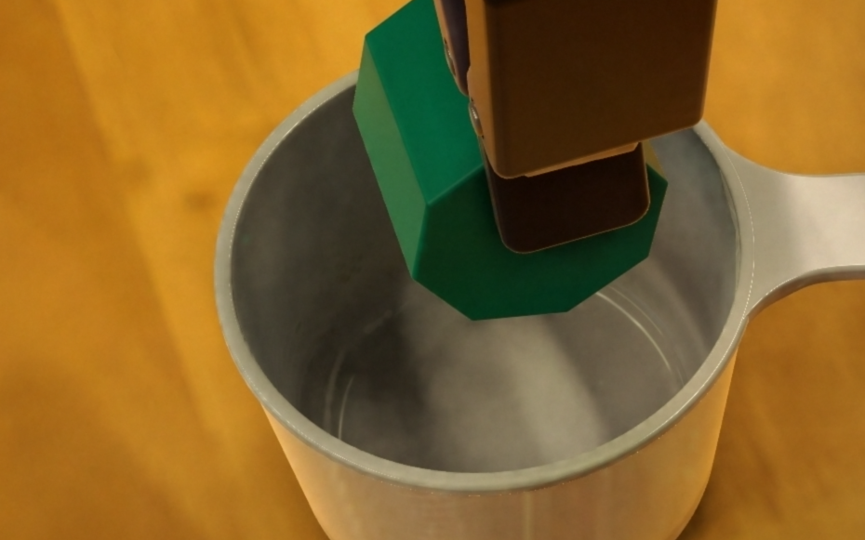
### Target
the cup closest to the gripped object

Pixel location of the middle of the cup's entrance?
(483, 248)
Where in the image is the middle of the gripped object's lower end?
(486, 231)
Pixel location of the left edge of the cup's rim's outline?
(230, 278)
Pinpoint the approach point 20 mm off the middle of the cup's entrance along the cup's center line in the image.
(474, 175)
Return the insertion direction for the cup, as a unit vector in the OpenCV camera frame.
[0.09, 0.54, 0.83]
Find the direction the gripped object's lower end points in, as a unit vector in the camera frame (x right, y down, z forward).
[-0.15, 0.68, 0.71]
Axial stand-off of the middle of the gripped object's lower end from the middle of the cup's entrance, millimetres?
6 mm
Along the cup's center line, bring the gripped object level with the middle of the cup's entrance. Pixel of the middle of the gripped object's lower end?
(488, 252)
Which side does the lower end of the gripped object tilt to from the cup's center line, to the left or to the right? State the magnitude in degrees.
Left, 15°
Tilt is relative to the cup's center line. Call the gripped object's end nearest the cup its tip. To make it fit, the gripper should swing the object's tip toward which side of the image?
Right
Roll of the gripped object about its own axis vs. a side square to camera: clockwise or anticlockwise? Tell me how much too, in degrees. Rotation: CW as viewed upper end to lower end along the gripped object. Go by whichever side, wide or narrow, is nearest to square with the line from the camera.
Anticlockwise, 26°
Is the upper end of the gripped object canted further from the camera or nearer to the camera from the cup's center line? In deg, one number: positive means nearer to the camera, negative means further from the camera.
-10
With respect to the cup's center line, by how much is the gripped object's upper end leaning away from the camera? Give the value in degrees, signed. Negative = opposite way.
10
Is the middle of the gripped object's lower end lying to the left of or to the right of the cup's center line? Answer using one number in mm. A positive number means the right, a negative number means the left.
1
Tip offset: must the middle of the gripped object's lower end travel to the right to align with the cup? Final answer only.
No
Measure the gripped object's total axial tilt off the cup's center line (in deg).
18°
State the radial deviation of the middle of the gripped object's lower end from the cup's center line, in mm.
1 mm
